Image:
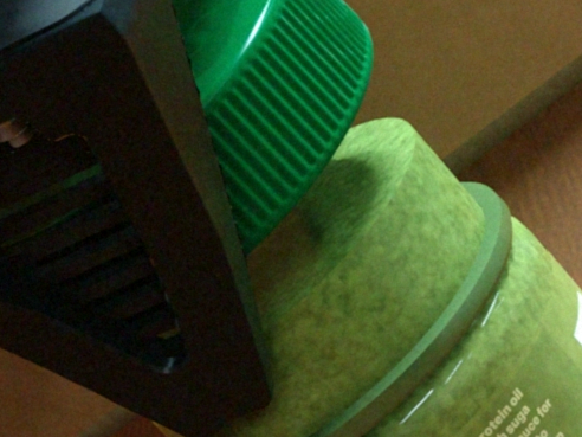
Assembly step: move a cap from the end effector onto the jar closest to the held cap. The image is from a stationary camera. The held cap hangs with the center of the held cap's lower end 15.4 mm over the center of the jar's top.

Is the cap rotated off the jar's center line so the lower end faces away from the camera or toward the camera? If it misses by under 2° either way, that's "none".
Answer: Away
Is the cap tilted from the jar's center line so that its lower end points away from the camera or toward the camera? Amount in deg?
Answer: 7° away
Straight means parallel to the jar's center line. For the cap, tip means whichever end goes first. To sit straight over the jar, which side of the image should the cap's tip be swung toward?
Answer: Left
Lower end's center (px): [200, 175]
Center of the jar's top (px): [261, 250]
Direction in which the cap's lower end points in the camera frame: [0.62, 0.66, 0.42]
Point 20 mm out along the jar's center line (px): [177, 156]
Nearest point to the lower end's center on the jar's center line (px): [196, 178]
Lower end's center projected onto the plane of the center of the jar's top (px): [265, 247]
